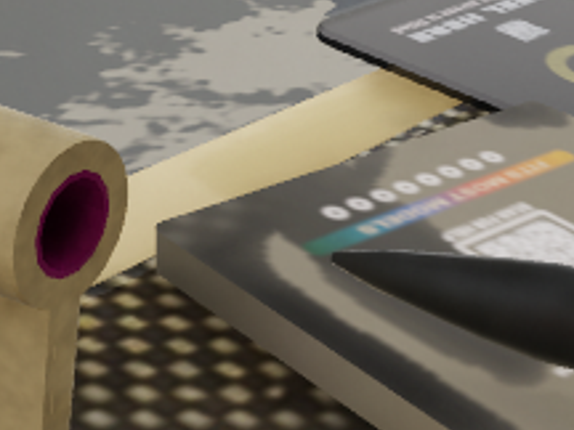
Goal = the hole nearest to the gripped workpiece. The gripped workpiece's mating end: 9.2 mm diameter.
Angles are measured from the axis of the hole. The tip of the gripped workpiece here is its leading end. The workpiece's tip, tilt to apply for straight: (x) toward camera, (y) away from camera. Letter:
x
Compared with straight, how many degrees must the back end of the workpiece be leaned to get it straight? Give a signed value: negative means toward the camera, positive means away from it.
+4°
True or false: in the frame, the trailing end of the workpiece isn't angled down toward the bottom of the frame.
True
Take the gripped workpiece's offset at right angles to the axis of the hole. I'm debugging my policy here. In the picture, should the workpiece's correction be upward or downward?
Downward
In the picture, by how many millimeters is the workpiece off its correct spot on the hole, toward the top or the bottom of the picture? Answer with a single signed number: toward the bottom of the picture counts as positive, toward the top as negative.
-5.3 mm
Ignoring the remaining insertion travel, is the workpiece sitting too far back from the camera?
No.
